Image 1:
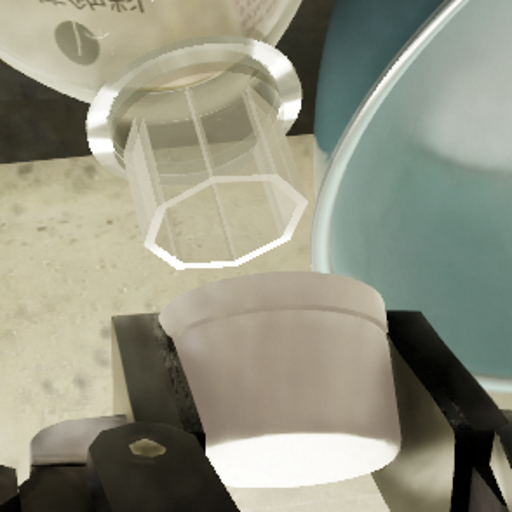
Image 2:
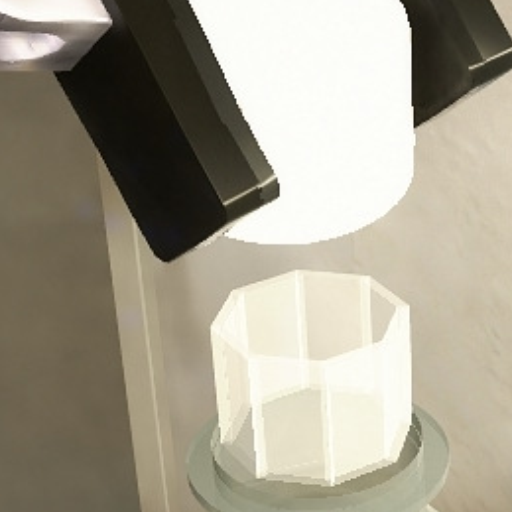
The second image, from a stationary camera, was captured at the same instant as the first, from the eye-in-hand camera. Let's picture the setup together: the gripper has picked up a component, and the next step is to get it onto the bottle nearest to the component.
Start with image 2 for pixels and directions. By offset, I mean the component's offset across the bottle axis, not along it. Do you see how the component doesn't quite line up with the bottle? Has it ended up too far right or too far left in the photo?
It's ended up too far left.
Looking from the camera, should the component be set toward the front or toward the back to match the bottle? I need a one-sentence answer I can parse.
It should be set toward the front.
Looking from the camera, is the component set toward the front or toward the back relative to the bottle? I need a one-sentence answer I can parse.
It is set toward the back.
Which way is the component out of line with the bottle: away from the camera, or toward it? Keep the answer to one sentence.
It is out of line away from the camera.
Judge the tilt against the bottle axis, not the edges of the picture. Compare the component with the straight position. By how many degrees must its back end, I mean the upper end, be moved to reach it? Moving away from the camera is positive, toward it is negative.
+12°
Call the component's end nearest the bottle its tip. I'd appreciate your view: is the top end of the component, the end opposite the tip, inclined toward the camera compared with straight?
Yes
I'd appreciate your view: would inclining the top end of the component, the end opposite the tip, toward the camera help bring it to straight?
No
